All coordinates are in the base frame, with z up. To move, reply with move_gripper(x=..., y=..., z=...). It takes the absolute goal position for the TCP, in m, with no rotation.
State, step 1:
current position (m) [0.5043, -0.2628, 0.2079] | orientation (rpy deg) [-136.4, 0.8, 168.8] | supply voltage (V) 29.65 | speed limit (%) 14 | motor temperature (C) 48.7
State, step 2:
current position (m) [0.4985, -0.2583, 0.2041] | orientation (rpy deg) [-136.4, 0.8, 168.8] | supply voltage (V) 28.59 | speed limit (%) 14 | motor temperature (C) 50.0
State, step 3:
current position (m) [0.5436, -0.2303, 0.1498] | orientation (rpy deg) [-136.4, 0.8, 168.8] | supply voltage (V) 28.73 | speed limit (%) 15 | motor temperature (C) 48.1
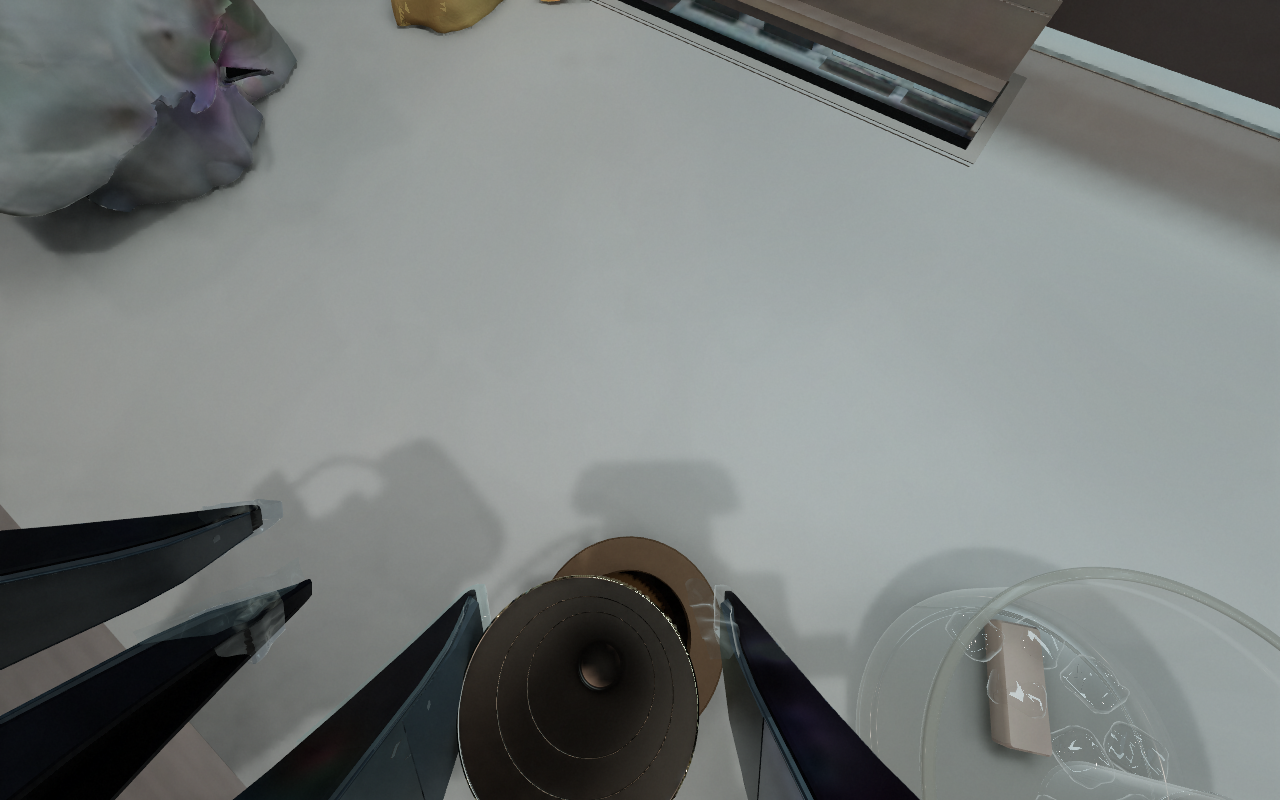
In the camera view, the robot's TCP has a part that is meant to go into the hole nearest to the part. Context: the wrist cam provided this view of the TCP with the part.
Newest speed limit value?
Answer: 15%
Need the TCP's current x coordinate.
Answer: 0.5436
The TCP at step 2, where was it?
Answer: [0.4985, -0.2583, 0.2041]
